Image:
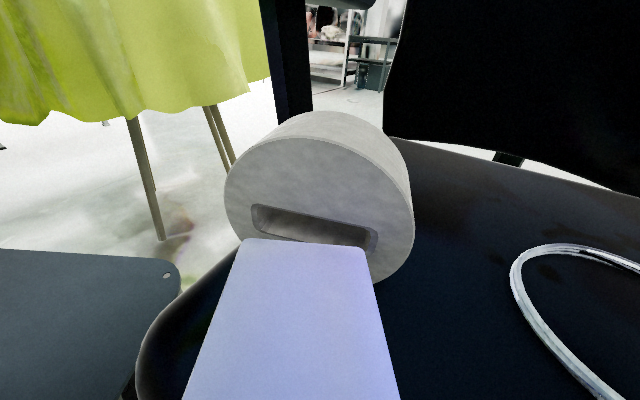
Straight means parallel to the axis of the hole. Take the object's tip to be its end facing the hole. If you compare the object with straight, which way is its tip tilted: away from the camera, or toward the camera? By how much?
Away from the camera, 6 degrees
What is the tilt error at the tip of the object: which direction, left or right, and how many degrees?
Left, 14°
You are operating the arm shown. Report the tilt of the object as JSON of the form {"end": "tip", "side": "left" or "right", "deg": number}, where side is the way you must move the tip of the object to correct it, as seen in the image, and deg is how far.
{"end": "tip", "side": "right", "deg": 14}
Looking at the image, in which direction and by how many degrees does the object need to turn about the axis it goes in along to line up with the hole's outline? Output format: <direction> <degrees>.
counterclockwise 4
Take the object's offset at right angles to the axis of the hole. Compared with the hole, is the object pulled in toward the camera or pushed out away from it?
Pushed out
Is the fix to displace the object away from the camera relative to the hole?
No
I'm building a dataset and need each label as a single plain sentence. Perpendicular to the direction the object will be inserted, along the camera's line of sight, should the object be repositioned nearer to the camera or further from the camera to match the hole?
It should be repositioned nearer to the camera.
